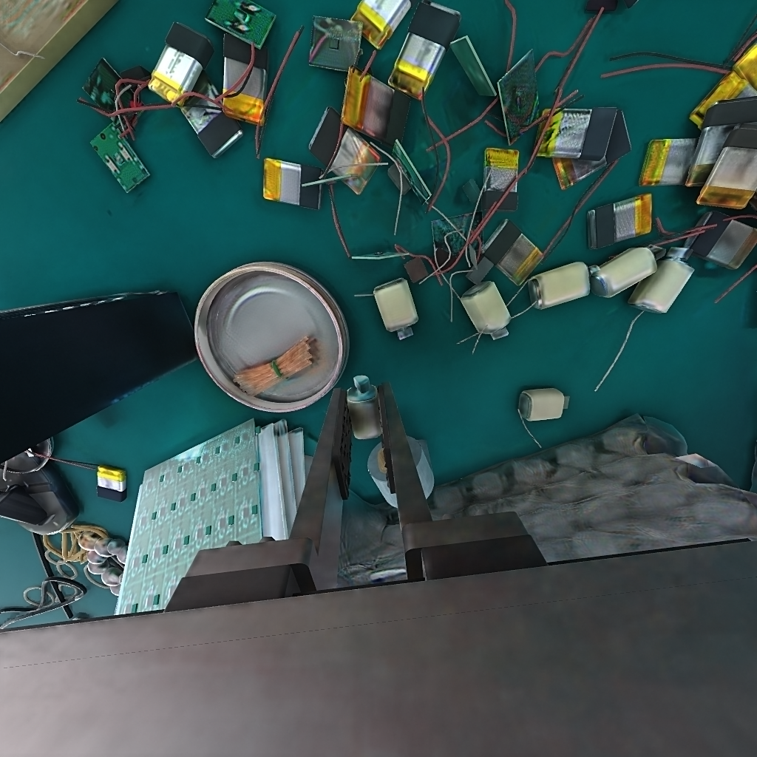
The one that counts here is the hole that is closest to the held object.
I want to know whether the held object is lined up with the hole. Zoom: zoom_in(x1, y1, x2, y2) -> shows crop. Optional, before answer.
zoom_in(310, 370, 470, 530)
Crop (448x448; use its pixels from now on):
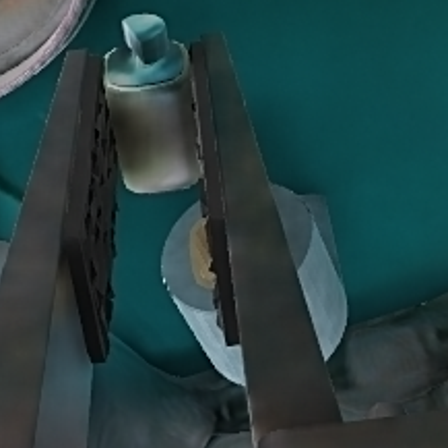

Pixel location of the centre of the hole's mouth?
[235, 242]

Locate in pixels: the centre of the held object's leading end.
[163, 170]

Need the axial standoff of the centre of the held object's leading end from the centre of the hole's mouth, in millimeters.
21.6 mm

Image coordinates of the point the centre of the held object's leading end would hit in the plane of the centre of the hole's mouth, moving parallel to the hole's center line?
[203, 242]

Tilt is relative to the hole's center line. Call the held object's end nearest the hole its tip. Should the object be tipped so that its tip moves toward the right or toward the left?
Its tip should move toward the right.

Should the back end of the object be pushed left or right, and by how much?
Left, 14°

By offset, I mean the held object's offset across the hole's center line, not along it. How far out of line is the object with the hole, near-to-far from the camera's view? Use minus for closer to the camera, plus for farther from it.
+4.3 mm

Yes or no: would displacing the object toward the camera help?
Yes

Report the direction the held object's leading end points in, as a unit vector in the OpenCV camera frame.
[0.11, 0.85, 0.52]
